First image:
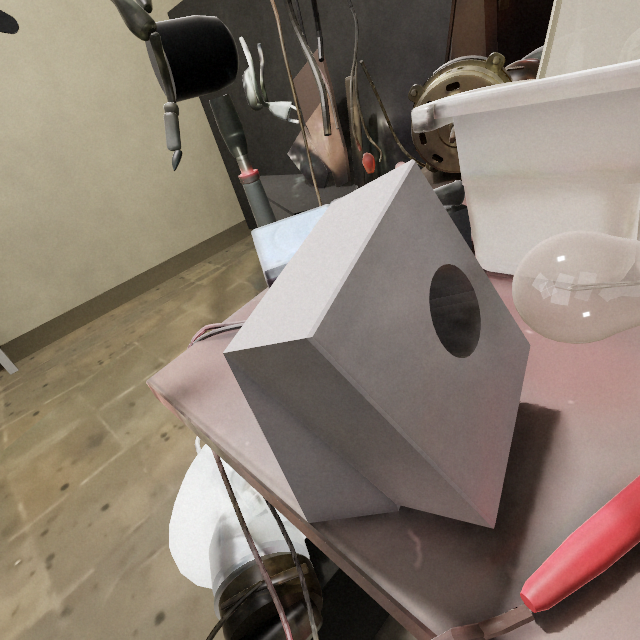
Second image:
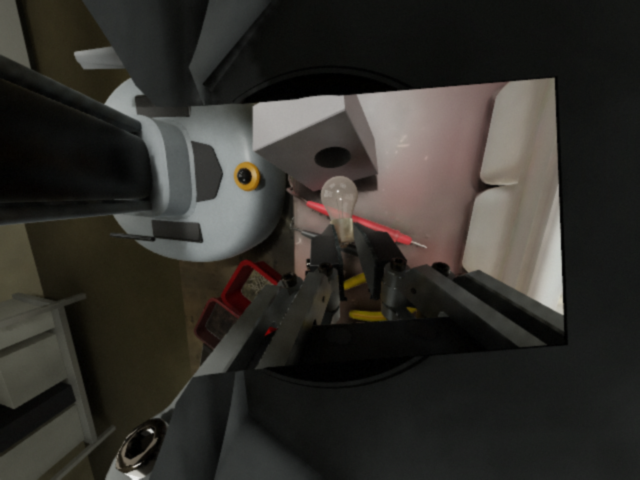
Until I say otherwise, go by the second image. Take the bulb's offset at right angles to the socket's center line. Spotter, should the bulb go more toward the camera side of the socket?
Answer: No

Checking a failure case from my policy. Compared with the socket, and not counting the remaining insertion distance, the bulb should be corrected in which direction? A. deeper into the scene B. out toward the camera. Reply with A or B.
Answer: A

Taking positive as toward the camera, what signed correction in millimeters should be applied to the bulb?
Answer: -1.1 mm

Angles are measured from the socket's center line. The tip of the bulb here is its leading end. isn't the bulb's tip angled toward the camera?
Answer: yes

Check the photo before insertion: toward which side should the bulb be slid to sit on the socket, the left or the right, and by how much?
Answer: The left, 2.4 mm
